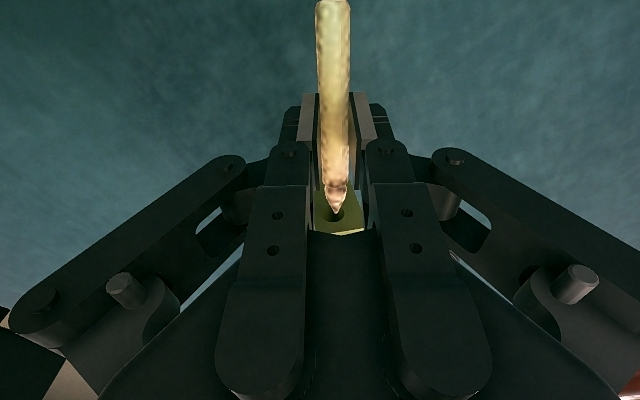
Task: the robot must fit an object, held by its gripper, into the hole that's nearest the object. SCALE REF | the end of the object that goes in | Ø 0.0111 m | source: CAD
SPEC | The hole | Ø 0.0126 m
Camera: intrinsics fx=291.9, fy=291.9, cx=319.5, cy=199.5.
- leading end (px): (335, 212)
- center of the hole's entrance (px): (332, 213)
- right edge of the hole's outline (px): (344, 213)
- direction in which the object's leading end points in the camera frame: [0.04, 0.83, 0.55]
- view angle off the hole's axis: 44.1°
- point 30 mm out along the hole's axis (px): (331, 168)
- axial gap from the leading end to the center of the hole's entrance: 3.0 mm
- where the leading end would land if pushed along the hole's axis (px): (335, 216)
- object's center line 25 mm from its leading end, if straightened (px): (335, 174)
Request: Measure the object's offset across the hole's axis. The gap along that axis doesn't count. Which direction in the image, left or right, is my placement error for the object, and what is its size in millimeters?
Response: Right, 1.7 mm
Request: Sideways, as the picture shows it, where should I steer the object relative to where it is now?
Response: Further left
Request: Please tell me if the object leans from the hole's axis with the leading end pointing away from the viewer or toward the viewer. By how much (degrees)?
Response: 9.6° toward
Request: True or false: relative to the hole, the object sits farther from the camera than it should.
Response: False
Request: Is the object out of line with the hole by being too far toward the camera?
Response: Yes
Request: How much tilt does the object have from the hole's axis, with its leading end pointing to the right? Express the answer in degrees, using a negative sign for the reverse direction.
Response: 0.4
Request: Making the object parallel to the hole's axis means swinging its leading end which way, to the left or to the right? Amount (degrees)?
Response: 0.4° left
